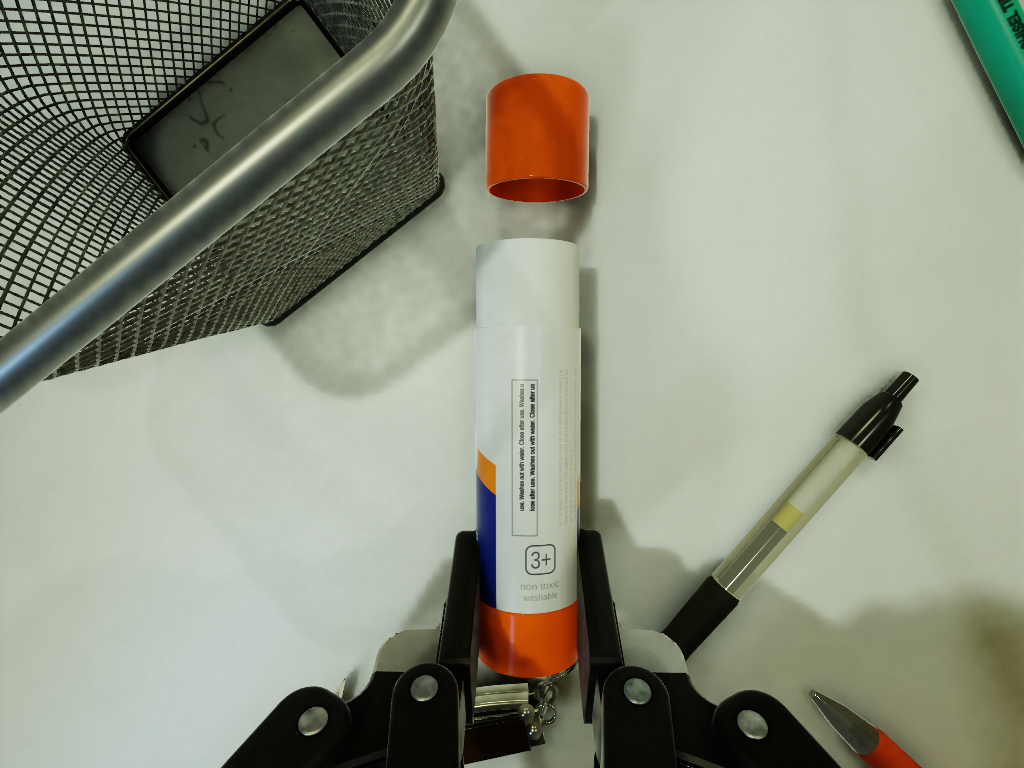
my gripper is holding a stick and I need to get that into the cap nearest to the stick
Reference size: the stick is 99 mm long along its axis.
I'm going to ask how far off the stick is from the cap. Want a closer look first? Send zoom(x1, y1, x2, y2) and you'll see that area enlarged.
zoom(210, 90, 780, 660)
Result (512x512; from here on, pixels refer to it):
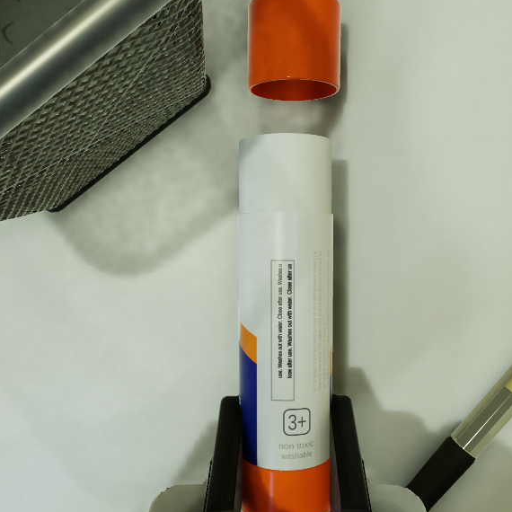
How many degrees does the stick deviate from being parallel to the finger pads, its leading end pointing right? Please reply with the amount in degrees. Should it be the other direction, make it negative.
-0.5
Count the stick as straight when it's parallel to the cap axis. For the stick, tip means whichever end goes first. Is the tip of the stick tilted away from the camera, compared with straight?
Yes
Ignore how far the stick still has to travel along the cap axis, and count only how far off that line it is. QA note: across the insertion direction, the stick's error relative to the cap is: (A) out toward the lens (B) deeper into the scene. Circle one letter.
A
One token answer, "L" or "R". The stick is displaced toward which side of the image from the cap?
L
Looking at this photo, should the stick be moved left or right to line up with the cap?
It should be moved right.
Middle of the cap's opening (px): (293, 90)
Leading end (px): (285, 142)
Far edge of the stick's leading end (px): (285, 150)
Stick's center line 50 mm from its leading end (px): (285, 327)
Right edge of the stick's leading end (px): (331, 142)
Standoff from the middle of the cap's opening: 18 mm
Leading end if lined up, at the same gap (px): (292, 151)
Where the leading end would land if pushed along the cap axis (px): (285, 74)
